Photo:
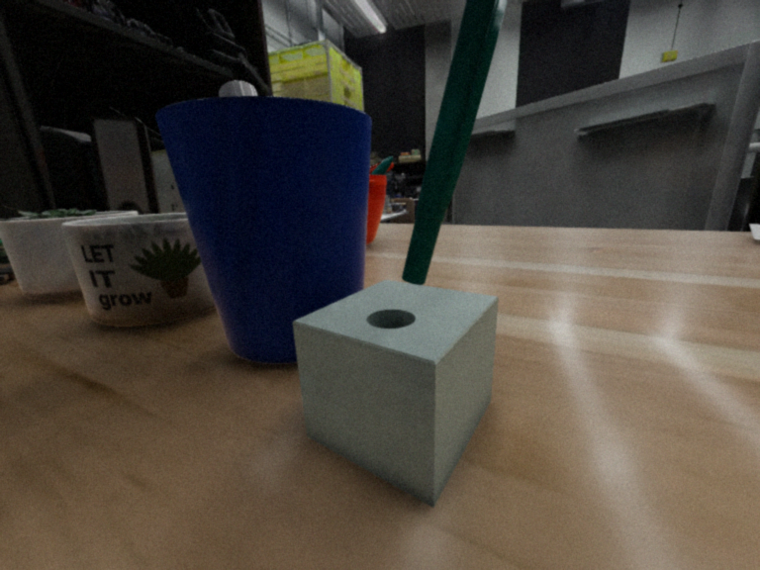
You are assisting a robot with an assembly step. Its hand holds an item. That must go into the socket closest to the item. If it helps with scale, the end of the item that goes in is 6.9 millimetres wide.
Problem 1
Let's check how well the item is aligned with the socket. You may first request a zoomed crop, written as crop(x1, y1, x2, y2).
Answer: crop(330, 150, 560, 380)
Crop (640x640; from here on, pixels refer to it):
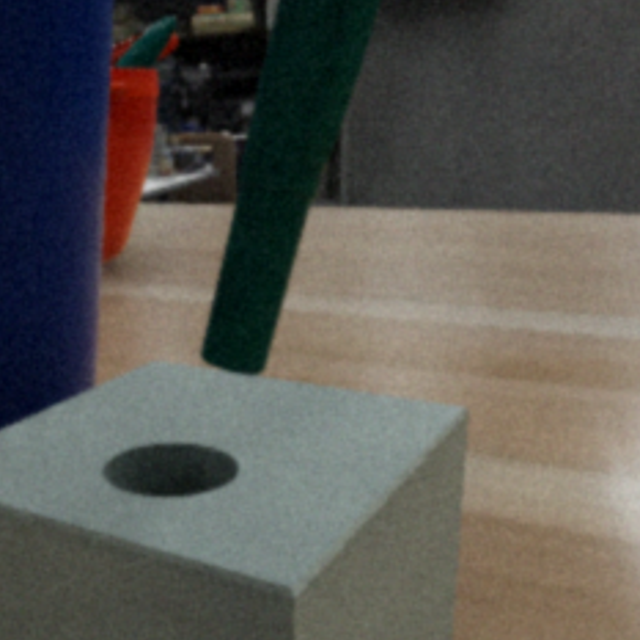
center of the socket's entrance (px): (170, 468)
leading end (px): (230, 367)
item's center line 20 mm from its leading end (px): (288, 144)
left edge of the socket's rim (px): (103, 469)
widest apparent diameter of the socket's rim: 135 px
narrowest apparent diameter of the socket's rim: 54 px
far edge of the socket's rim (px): (172, 443)
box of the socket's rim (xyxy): [102, 443, 238, 496]
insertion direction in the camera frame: [0.04, 0.96, 0.29]
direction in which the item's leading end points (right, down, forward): [-0.23, 0.95, 0.21]
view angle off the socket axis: 67°
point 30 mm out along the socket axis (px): (160, 126)
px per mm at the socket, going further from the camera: 4.3
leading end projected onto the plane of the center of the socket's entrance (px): (231, 457)
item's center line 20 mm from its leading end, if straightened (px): (228, 138)

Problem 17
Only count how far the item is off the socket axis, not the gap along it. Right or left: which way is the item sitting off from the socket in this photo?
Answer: right

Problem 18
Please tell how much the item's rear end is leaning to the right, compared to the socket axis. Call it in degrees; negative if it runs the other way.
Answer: +15

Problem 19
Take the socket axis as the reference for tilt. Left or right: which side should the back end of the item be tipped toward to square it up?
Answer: Left

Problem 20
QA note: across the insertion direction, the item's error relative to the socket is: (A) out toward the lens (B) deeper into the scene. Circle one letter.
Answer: B

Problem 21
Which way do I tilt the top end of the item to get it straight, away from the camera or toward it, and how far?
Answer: Toward the camera, 6 degrees

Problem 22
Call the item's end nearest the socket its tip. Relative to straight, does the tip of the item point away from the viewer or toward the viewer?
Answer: toward
